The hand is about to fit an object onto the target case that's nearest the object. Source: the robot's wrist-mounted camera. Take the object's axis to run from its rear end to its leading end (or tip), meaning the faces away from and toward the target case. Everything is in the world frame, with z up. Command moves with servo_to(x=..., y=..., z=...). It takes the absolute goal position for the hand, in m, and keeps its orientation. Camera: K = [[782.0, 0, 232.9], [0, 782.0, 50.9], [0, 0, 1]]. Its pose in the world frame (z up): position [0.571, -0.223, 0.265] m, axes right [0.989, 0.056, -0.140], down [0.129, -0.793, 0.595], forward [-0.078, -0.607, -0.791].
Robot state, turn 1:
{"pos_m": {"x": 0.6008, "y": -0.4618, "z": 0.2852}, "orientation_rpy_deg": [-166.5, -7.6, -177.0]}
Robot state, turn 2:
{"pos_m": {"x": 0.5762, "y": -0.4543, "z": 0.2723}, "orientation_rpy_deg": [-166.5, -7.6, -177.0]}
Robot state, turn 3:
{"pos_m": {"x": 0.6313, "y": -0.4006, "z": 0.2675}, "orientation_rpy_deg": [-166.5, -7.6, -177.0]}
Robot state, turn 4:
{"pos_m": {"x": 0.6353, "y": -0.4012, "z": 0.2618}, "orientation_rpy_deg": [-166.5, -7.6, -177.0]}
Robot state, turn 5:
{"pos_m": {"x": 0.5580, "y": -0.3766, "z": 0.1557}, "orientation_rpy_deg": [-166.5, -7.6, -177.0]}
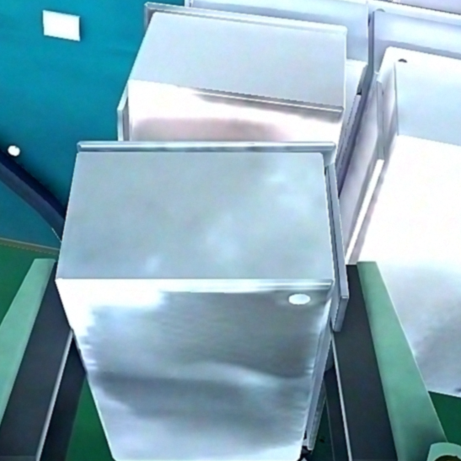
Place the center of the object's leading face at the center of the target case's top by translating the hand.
servo_to(x=0.5576, y=-0.3791, z=0.1437)

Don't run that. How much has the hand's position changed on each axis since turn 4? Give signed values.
{"x": -0.0773, "y": 0.0246, "z": -0.1061}

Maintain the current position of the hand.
servo_to(x=0.5580, y=-0.3766, z=0.1557)
